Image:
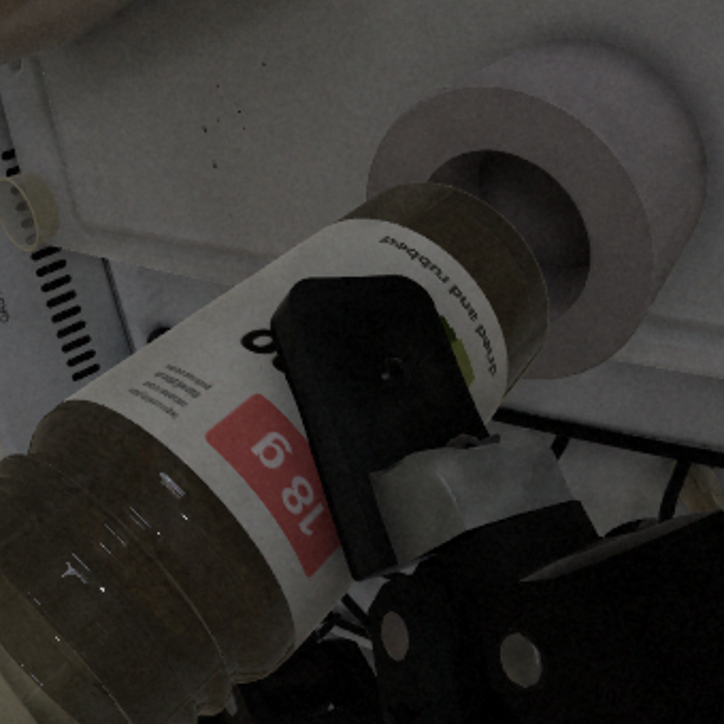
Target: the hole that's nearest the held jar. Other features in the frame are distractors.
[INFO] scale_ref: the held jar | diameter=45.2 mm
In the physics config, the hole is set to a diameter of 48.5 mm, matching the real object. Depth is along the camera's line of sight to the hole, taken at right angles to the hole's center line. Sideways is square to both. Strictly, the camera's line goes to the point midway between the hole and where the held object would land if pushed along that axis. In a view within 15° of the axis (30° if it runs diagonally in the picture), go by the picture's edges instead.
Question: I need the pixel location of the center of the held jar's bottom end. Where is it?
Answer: x=447, y=286

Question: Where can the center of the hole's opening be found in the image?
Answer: x=499, y=242

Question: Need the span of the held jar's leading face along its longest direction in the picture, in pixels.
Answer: 224

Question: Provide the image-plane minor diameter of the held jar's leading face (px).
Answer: 171

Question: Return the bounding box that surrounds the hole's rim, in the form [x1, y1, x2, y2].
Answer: [416, 150, 589, 327]

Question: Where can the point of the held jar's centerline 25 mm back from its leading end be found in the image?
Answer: x=378, y=349

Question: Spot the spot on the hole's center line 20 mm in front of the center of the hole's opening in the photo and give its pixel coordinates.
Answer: x=462, y=276

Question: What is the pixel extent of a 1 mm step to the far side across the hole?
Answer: 3.2

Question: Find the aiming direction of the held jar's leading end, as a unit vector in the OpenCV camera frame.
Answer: [0.53, -0.40, 0.75]

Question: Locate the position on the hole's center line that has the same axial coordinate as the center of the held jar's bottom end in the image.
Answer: x=408, y=326

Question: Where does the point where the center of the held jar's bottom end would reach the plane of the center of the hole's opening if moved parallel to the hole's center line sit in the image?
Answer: x=535, y=205

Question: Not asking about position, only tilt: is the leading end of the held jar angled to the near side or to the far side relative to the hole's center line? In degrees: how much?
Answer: 0.1° to the far side

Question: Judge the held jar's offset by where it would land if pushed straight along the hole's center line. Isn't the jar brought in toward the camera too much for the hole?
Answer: Yes

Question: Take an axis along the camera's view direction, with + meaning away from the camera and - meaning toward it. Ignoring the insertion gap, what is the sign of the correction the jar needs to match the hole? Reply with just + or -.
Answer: +
